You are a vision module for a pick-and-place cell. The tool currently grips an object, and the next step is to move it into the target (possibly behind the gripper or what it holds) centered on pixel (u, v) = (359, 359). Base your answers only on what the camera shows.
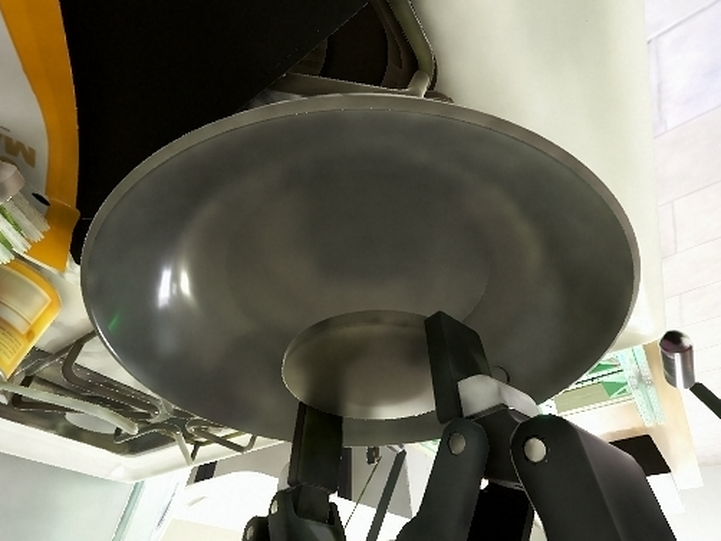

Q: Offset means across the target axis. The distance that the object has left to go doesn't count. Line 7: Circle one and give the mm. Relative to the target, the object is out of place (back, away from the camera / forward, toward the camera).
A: Back, away from the camera, 2.2 mm

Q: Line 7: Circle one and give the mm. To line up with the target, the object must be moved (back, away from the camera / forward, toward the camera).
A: Forward, toward the camera, 2.2 mm
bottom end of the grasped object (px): (376, 367)
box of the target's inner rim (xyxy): [92, 111, 629, 445]
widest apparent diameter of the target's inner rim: 537 px
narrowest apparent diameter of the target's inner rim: 333 px
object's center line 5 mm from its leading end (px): (376, 377)
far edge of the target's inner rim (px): (364, 445)
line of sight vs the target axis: 58°
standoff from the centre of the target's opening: 2.6 mm
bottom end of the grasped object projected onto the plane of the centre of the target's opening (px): (376, 361)
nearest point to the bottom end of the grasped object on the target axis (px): (359, 364)
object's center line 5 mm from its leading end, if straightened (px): (376, 377)
